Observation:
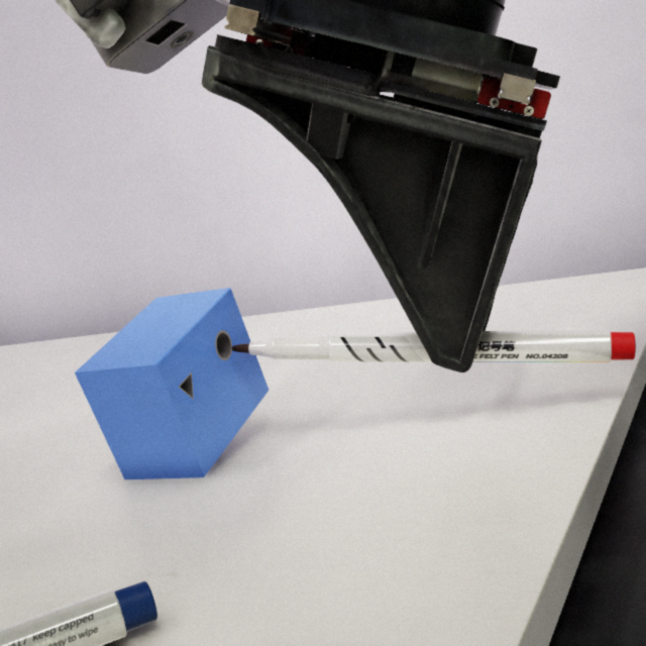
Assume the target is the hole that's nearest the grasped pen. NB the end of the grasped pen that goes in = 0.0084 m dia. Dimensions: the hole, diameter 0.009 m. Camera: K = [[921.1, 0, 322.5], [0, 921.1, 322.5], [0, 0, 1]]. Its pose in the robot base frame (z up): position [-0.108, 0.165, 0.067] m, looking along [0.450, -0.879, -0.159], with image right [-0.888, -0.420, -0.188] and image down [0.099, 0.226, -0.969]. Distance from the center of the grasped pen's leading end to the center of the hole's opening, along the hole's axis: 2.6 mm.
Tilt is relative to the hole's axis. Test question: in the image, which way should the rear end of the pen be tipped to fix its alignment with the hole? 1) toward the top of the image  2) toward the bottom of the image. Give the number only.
1

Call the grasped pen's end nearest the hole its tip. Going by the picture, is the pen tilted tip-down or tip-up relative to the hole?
tip-up

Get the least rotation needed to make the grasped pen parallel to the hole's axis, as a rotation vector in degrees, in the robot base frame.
[0, 8, -13]

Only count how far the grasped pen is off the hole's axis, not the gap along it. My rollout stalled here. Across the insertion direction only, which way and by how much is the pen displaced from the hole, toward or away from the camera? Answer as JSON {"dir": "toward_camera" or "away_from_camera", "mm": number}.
{"dir": "away_from_camera", "mm": 1.1}

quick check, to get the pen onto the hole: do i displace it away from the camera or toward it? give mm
toward the camera, 1.1 mm

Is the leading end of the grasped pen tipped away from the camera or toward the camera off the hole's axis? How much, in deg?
Toward, 15°

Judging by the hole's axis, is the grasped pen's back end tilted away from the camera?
Yes

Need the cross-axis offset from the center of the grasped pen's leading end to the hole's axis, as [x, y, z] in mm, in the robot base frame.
[0.0, 0.8, 1.5]

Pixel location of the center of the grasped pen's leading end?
[231, 348]

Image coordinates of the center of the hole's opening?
[223, 345]

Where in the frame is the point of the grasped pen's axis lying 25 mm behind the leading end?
[300, 348]

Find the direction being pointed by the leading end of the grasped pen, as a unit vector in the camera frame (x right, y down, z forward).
[-0.98, 0.01, 0.21]
